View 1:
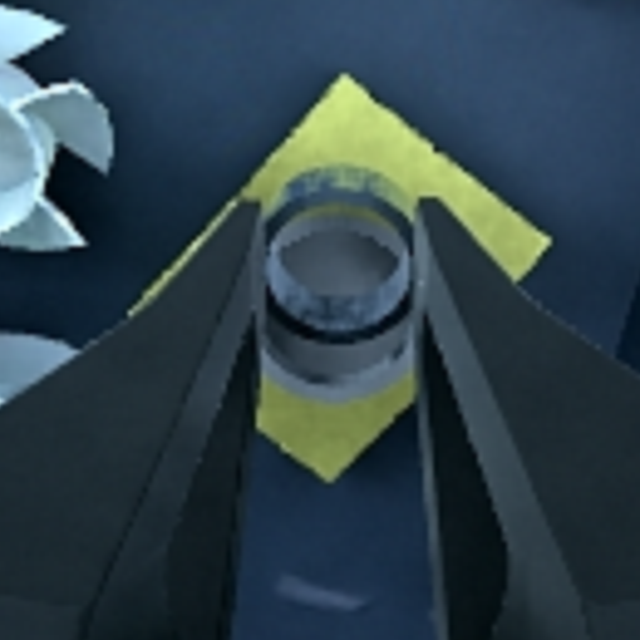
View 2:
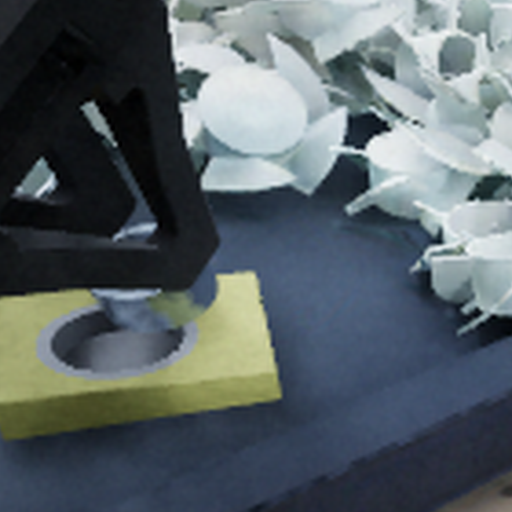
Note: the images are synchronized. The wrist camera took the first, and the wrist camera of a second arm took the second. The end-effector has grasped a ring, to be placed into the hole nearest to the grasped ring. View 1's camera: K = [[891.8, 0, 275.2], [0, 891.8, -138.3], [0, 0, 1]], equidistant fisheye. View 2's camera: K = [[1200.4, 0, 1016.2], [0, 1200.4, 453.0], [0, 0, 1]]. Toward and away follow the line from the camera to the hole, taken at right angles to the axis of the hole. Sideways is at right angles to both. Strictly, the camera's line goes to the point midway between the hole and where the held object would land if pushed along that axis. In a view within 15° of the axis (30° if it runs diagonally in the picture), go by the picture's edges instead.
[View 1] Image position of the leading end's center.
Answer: x=340, y=239

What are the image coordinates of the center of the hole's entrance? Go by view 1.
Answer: x=334, y=309

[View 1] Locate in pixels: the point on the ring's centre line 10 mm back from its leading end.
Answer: x=338, y=266

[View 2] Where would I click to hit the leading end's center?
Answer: x=161, y=294

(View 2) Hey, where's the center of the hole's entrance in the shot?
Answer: x=119, y=338

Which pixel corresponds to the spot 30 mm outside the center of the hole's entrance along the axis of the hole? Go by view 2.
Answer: x=85, y=224

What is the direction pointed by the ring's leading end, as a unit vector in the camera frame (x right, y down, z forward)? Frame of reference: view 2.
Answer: [-0.14, 0.59, 0.80]

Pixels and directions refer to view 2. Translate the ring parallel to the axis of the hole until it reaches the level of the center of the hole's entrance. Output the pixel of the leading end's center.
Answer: x=167, y=316

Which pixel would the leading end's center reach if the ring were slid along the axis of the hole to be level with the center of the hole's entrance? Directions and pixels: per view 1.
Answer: x=341, y=235

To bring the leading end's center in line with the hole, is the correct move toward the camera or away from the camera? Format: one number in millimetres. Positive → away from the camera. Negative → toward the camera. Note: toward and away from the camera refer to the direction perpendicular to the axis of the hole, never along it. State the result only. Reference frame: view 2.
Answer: -6.2

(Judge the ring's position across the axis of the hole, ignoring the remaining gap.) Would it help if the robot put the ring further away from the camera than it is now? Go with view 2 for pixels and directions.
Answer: No

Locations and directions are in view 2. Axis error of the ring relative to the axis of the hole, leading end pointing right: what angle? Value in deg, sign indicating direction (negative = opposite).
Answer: 12

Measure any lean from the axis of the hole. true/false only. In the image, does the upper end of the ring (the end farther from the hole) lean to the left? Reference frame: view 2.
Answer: true

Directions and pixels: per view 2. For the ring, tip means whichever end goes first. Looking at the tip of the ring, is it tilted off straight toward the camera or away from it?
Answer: Away
